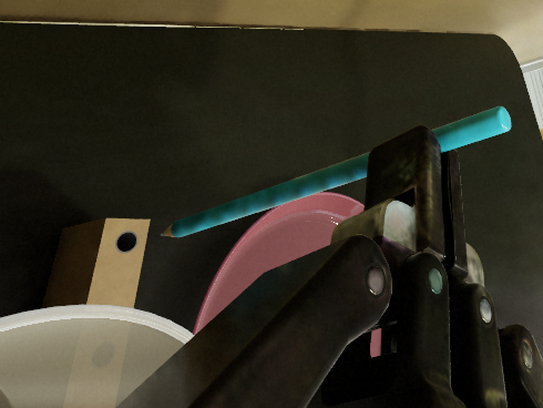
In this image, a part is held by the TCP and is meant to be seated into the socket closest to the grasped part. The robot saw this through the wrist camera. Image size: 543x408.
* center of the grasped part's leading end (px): (161, 234)
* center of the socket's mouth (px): (126, 241)
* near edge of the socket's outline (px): (116, 243)
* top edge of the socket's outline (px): (126, 232)
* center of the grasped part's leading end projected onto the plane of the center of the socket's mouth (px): (139, 238)
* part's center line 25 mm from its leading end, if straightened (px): (192, 229)
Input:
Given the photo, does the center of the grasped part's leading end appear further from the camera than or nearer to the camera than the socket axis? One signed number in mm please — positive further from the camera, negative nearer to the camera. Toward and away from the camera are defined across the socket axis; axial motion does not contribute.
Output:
5.3
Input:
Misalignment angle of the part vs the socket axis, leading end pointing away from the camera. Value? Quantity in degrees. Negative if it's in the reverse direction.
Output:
-1
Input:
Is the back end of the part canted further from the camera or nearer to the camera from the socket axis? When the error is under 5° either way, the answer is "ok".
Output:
ok
